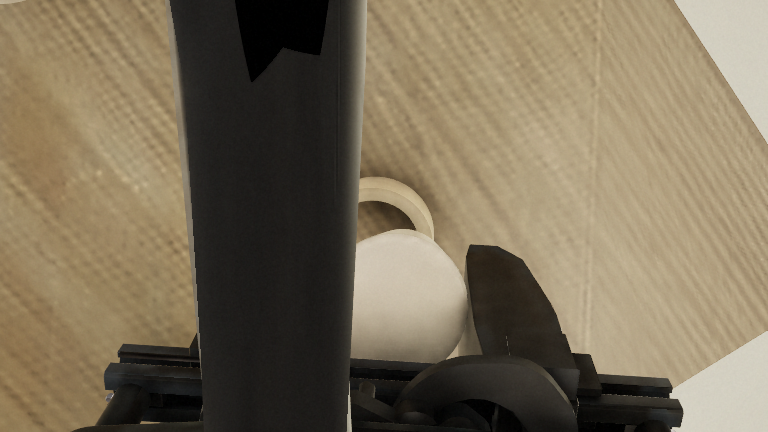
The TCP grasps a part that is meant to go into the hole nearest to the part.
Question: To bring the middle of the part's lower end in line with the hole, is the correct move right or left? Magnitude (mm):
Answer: Left, 11.3 mm
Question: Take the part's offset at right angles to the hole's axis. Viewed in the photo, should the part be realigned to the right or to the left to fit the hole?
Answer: Left
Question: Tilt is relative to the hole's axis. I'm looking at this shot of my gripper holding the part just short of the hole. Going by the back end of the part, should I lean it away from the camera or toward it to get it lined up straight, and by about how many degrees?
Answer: Away from the camera, 17°
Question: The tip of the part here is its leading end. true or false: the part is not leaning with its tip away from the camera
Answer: false
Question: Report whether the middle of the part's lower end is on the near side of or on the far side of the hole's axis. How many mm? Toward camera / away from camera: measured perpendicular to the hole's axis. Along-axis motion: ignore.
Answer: Far side, 0.4 mm
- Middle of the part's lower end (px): [402, 275]
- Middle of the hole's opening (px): [373, 246]
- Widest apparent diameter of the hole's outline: 95 px
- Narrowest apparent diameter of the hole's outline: 89 px
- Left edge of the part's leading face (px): [357, 266]
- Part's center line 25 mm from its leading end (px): [399, 281]
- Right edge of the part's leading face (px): [448, 283]
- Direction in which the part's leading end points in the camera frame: [0.06, 0.00, 1.00]
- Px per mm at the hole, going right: 2.9
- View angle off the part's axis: 5°
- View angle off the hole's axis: 20°
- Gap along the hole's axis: 20.6 mm
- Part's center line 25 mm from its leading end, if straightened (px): [398, 307]
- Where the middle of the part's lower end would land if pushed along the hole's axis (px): [405, 253]
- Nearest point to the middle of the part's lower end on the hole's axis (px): [367, 267]
